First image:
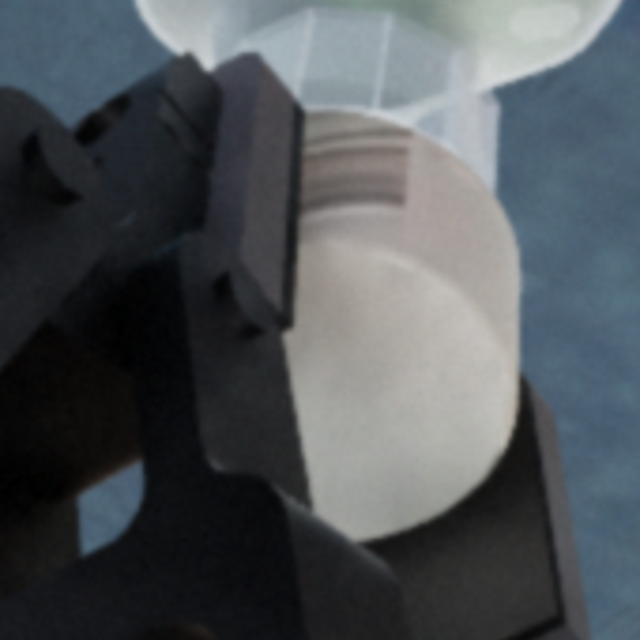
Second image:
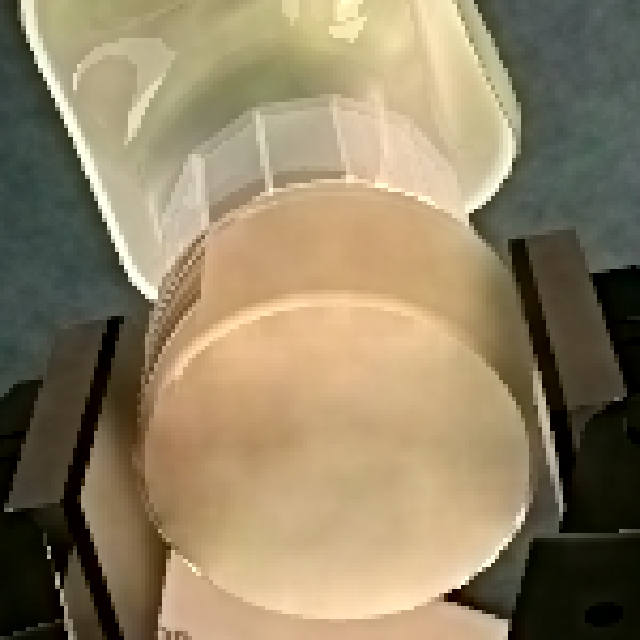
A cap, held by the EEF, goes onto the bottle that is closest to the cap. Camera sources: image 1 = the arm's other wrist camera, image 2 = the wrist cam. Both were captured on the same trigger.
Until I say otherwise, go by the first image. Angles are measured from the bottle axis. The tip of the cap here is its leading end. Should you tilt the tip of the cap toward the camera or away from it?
toward
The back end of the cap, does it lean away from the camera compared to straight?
No
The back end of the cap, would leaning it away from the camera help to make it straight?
Yes
